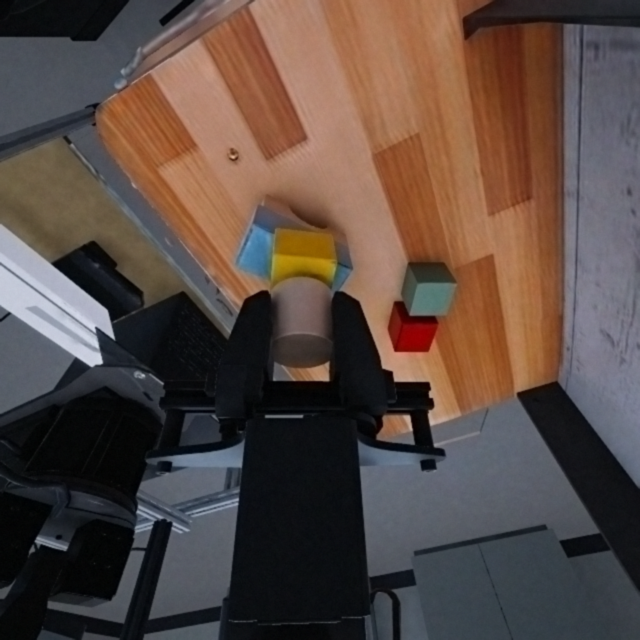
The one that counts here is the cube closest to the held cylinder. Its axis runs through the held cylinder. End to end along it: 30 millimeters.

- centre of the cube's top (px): (301, 284)
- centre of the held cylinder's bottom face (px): (301, 296)
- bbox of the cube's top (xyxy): [268, 254, 338, 310]
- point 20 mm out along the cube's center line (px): (302, 310)
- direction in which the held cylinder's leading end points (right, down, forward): [-0.02, -0.81, 0.59]
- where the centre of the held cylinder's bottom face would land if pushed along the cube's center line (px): (301, 290)

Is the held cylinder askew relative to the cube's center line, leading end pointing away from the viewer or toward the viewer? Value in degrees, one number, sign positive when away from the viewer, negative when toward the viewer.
-14.3

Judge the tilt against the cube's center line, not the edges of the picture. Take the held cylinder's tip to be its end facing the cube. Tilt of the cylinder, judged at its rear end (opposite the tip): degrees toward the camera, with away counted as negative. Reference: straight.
-14.3°

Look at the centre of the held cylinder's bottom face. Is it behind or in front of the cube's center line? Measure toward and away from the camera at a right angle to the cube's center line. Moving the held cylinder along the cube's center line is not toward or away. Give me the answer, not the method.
behind

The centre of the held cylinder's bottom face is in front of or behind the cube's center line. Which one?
behind
